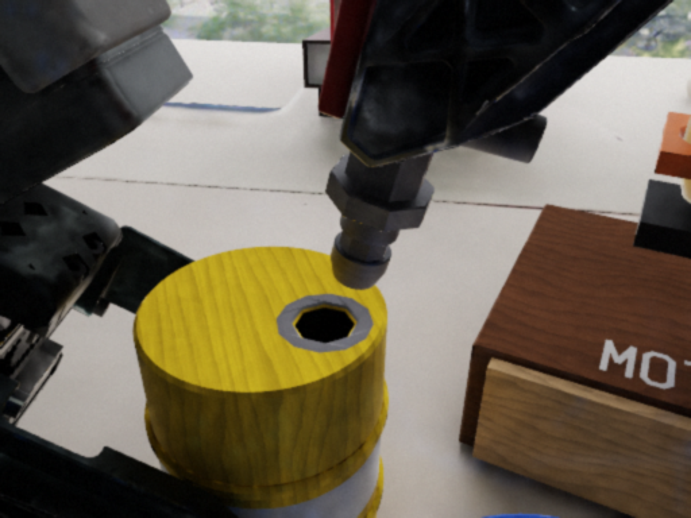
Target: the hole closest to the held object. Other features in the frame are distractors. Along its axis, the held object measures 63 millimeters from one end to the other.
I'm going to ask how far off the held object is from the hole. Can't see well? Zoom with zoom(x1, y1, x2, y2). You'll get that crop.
zoom(130, 80, 490, 440)
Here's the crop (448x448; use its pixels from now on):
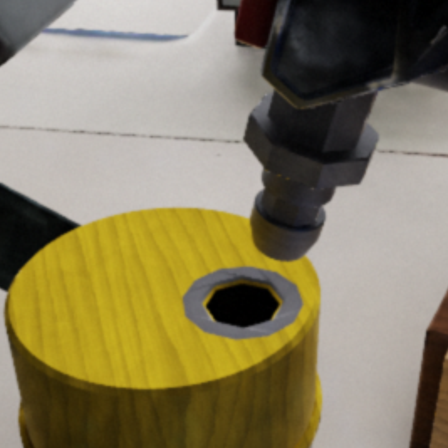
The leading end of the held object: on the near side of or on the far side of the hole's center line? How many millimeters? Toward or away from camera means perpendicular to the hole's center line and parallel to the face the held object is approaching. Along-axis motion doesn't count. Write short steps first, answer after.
Leading end at [279, 243], hole at [242, 300]
Gap along the axis ≈ 16.7 mm
Pushed straight in, it lands at [278, 321]
Its miss has a component of 20.3 px to the near side
Scale that way ≈ 3.38 px/mm
Offset = 20.3 / 3.38 = 6.0 mm
=> near side, 6.0 mm
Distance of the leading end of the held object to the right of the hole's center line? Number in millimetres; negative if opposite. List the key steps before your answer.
Leading end at [279, 243], hole at [242, 300]
Gap along the axis ≈ 16.7 mm
Pushed straight in, it lands at [278, 321]
Its miss has a component of 35.3 px right
Scale that way ≈ 5.44 px/mm
Offset = 35.3 / 5.44 = 6.5 mm
=> 6.5
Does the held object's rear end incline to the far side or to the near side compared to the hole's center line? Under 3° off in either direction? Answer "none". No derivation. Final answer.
near side
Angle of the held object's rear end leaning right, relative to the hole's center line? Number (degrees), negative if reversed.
12
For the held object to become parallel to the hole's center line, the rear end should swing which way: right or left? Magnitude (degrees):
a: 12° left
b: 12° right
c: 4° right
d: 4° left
a
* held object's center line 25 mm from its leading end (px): [317, 118]
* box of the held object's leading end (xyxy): [249, 224, 309, 264]
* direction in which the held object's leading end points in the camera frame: [-0.22, 0.77, 0.60]
